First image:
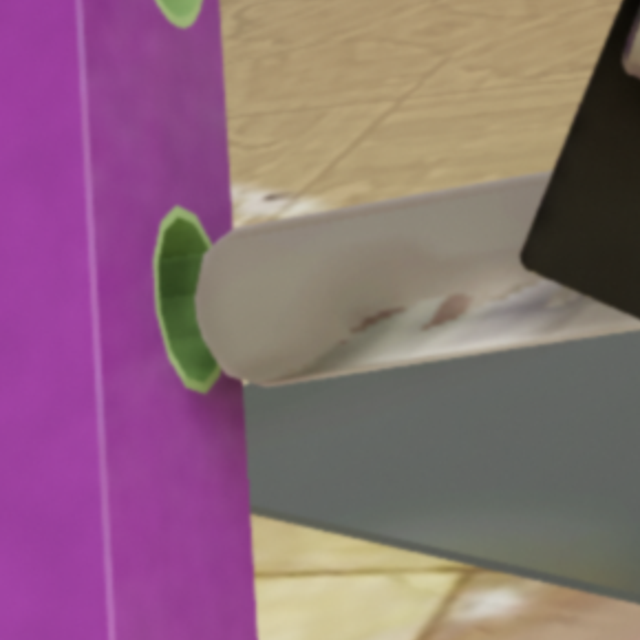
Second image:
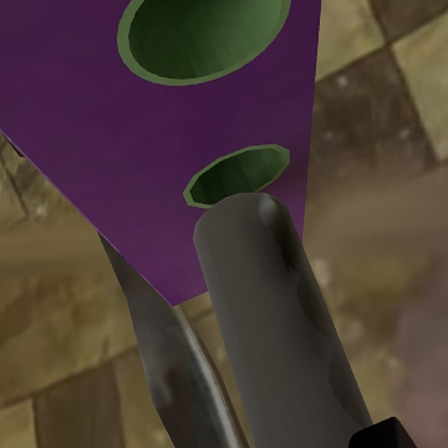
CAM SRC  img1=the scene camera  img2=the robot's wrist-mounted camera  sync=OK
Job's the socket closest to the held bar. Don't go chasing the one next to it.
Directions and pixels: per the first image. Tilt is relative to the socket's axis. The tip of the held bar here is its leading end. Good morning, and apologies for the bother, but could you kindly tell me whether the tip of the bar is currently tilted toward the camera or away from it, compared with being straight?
Away
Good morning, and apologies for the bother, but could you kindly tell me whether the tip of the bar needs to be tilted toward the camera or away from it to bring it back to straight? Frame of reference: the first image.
Toward
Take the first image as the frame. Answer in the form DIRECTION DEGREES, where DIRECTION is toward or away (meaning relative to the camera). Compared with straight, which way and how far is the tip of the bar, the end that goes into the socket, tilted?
away 4
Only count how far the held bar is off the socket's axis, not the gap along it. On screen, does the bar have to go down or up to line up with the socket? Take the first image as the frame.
Up
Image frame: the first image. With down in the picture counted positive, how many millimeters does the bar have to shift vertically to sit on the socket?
-1.9 mm
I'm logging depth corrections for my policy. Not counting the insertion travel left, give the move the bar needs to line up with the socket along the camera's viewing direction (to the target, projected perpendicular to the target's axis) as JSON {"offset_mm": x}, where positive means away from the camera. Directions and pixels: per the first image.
{"offset_mm": 3.2}
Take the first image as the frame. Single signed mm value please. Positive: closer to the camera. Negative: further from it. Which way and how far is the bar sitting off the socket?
3.2
